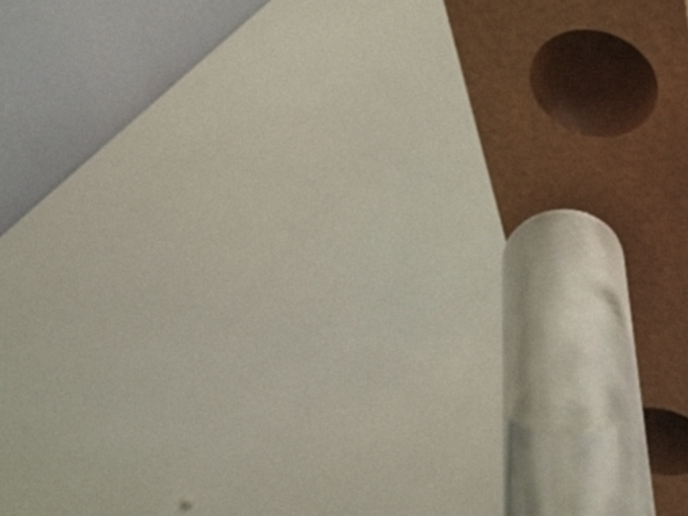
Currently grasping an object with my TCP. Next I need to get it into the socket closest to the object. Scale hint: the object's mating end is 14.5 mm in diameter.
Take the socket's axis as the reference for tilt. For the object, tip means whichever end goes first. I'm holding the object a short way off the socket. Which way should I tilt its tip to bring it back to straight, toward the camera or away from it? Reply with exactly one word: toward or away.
toward

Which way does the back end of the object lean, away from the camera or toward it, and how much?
Toward the camera, 9 degrees.

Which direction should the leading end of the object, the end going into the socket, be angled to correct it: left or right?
right

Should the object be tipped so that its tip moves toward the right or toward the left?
Its tip should move toward the right.

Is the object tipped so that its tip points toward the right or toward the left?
Its tip points toward the left.

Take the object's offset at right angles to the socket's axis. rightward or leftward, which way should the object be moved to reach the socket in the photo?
leftward

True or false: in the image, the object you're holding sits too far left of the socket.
False

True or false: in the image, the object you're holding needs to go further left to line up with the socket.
True

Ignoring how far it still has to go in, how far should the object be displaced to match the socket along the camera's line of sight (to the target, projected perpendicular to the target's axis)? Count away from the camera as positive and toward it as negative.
-8.7 mm

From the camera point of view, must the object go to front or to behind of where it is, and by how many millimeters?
To front, 8.7 mm
